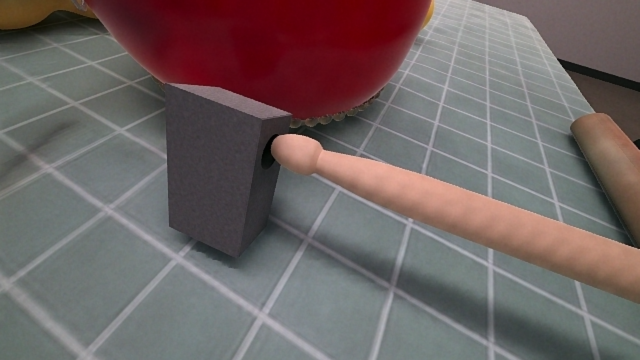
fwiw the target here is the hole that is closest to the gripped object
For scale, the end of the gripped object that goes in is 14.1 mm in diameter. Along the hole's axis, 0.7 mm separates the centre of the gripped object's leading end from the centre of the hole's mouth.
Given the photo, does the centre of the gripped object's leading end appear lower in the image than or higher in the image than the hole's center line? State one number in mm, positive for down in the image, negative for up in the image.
-2.9

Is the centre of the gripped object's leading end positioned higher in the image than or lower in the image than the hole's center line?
Higher

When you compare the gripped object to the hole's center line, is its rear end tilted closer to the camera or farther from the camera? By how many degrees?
0.2° closer

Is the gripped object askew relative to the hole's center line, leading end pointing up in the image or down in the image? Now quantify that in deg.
1.2° down

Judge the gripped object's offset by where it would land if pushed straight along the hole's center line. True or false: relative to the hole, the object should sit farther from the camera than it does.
True

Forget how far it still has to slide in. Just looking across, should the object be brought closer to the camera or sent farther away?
farther away

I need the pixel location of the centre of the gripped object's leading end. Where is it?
(274, 145)

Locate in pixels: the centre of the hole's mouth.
(271, 152)

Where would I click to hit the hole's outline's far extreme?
(277, 154)

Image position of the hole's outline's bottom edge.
(264, 169)

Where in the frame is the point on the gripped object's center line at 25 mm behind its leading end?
(335, 167)

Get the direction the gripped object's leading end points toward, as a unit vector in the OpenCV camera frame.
[-0.93, -0.35, 0.12]

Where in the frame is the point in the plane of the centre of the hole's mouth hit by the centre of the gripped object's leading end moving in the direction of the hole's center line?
(272, 144)
